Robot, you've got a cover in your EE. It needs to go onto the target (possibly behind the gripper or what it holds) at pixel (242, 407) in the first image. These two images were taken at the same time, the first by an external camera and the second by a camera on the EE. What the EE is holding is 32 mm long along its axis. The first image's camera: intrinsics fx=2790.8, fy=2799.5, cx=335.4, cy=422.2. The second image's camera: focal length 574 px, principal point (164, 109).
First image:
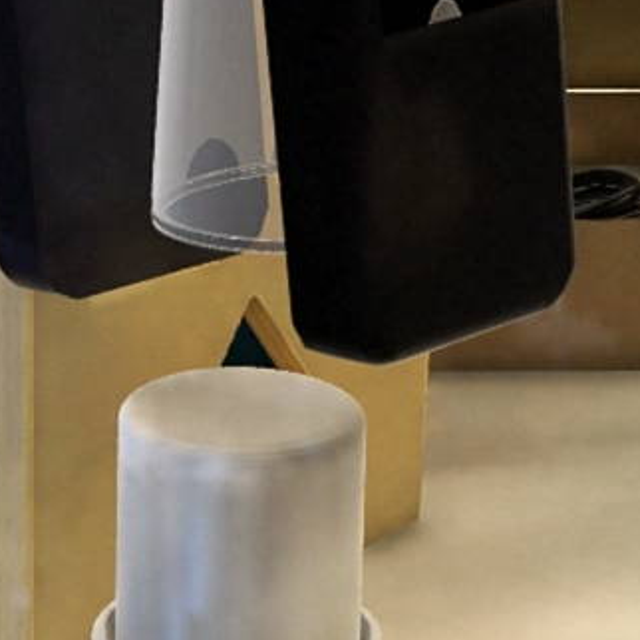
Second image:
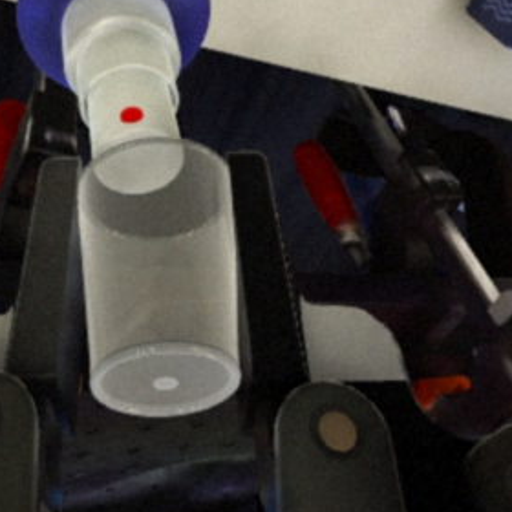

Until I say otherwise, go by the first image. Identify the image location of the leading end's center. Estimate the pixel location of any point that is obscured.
(334, 209)

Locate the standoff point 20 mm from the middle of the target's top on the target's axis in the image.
(250, 134)

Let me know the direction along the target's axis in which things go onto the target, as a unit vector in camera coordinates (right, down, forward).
[-0.04, 0.93, 0.37]

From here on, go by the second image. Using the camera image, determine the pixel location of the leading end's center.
(156, 192)

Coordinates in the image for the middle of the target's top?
(139, 164)

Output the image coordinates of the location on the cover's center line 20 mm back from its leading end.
(161, 302)

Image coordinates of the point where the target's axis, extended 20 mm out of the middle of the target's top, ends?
(153, 251)

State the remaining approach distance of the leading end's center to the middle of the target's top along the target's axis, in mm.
13.6 mm

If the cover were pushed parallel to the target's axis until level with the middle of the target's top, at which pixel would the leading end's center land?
(145, 136)

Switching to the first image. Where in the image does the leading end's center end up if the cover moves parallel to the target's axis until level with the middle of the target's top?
(327, 389)

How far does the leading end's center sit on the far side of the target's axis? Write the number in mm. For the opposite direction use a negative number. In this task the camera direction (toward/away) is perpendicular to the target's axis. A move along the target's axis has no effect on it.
+4.1

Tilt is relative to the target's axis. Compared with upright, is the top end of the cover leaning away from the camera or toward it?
away

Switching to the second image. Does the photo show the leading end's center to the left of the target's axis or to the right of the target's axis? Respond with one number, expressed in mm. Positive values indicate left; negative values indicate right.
-2.1

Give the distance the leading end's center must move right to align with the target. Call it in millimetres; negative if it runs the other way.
-2.1
